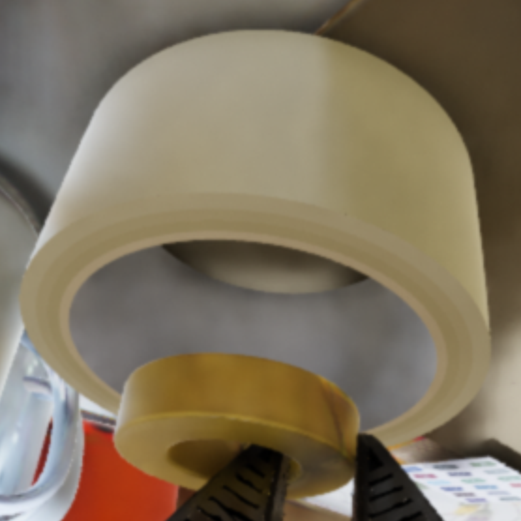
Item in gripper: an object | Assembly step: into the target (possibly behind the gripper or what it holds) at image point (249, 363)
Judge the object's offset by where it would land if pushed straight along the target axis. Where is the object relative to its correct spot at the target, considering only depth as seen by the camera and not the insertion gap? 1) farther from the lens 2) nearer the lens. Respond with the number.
1

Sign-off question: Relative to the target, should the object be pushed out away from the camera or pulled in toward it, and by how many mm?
In toward the camera, 2 mm

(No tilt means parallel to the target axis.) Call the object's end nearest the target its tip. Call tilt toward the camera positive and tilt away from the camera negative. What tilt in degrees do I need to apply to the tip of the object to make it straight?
-3°

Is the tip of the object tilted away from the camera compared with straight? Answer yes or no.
no
